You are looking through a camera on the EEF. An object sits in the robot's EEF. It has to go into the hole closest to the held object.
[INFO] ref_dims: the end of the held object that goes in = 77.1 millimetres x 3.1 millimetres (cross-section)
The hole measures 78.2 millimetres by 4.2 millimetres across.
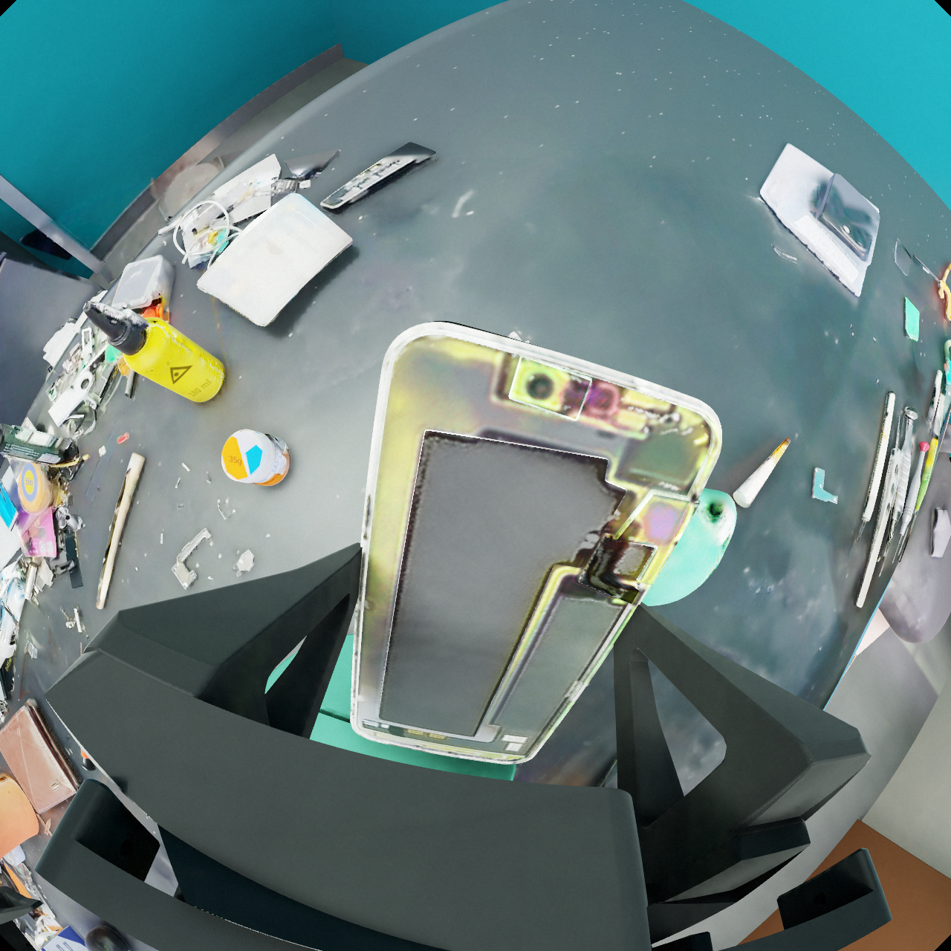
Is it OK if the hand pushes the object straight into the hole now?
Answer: No. Tilt the object's tail end 3° to the far side, pivoting on its leading end. Twist it 5° clockwise, as seen from its tail end. Move the object 24.6 mm left and 8.8 mm to the far side. Then push it straight in.
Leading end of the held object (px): (437, 752)
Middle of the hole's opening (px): (384, 730)
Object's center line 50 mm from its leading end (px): (463, 695)
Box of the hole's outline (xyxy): [301, 699, 469, 756]
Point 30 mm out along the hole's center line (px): (391, 694)
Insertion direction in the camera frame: [-0.22, 0.87, 0.44]
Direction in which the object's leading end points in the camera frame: [-0.23, 0.84, 0.49]
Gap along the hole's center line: 8.0 mm
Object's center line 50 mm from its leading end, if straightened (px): (461, 687)
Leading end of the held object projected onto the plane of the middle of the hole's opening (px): (434, 760)
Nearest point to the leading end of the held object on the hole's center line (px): (386, 721)
